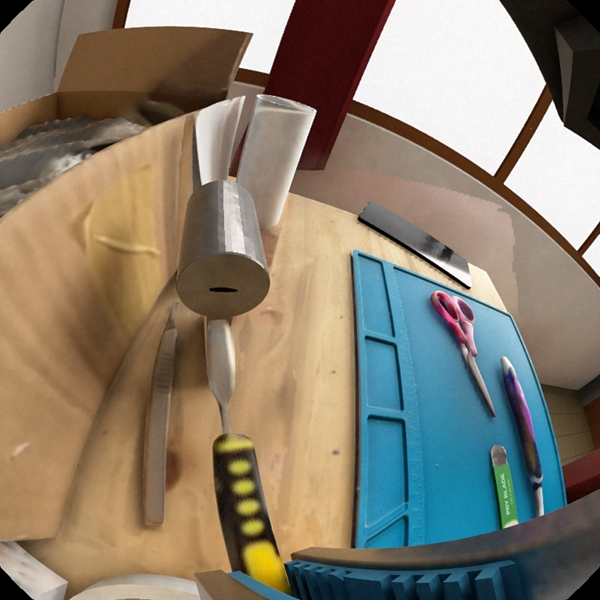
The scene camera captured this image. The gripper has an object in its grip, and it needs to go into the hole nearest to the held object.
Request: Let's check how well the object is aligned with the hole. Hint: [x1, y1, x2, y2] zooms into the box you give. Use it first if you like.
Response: [130, 260, 290, 420]
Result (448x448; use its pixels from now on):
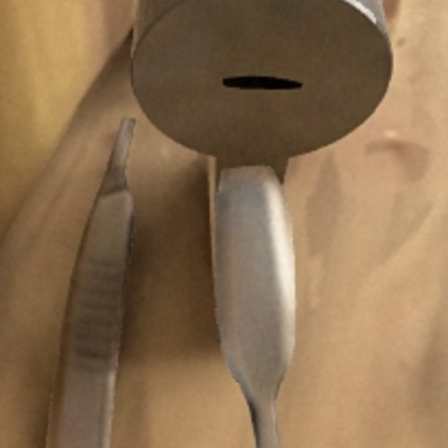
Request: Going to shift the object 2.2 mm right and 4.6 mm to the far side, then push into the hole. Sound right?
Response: Not yet. That move goes the wrong way. Tilt the object's back end 3° to the far side, pivoting on its leading end. Shift the object 2.2 mm right and 4.6 mm to the near side. Then slide it straight in.
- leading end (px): (248, 167)
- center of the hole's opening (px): (262, 82)
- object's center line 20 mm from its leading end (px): (264, 333)
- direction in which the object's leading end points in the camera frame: [-0.25, -0.73, 0.64]
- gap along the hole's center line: 8.0 mm
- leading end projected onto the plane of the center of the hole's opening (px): (244, 110)
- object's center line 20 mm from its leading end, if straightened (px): (263, 337)
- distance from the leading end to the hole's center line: 5.1 mm
